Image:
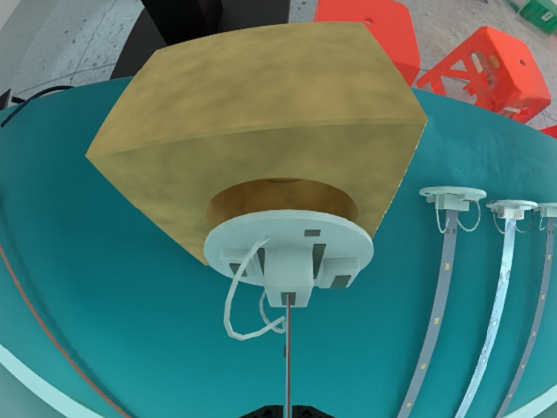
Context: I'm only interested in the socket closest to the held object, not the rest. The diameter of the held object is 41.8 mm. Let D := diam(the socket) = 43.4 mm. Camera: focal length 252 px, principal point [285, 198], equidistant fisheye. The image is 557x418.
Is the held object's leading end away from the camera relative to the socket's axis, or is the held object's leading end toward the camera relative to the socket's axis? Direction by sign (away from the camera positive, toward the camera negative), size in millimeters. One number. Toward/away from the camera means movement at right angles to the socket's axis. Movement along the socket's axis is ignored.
-4
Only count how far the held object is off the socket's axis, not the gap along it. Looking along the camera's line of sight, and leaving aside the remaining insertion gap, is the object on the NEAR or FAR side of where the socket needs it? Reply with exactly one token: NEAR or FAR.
NEAR
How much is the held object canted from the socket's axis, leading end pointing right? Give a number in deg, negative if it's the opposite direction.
1
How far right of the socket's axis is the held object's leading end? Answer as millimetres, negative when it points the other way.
2
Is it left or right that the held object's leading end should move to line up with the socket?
Left
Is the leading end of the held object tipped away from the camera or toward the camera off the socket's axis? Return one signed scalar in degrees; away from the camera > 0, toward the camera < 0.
5
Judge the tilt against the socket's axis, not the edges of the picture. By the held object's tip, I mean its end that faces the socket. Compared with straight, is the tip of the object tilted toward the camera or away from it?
The tip is tilted 5° away from the camera.
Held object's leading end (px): [288, 255]
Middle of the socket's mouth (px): [282, 222]
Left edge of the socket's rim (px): [208, 222]
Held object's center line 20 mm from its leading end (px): [288, 335]
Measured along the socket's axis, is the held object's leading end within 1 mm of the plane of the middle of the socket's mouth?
No
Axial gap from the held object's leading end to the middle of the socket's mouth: 11 mm
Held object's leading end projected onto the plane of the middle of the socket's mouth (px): [287, 215]
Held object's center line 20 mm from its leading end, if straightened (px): [290, 336]
